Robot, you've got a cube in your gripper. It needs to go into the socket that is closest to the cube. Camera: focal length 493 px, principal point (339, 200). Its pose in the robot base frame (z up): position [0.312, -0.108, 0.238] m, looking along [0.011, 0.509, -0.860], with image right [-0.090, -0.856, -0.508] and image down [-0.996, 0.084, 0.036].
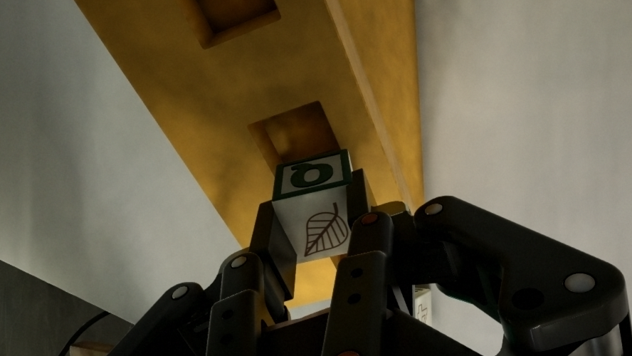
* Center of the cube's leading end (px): (320, 187)
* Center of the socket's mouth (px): (298, 145)
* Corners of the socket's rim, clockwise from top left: (245, 125), (318, 99), (348, 164), (279, 186)
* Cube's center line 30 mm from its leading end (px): (321, 226)
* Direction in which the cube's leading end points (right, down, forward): [-0.05, -0.50, 0.86]
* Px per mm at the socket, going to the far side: 2.0
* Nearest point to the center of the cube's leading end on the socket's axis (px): (294, 162)
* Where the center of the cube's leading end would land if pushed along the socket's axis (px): (321, 169)
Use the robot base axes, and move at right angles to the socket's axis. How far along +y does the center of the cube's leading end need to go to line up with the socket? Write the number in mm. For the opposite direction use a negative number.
4
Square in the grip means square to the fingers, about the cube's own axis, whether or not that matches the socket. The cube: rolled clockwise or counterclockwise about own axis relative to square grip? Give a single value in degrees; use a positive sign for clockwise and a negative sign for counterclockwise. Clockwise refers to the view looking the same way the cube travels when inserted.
8
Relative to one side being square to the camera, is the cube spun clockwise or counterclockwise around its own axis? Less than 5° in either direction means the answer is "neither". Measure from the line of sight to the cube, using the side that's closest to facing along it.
Counterclockwise
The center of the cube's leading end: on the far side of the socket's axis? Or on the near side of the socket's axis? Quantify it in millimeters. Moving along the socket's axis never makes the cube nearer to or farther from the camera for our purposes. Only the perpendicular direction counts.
Far side, 10 mm
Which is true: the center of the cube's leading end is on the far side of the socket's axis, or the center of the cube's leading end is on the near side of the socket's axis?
Far side
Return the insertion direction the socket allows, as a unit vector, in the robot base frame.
[0.61, 0.33, -0.72]
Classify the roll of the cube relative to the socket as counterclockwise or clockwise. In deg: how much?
Clockwise, 8°
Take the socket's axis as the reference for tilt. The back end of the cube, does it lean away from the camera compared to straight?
No
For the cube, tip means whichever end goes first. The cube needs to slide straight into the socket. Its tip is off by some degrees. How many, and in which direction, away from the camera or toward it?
8 degrees, away from the camera.
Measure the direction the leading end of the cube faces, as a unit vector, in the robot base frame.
[0.51, 0.44, -0.73]
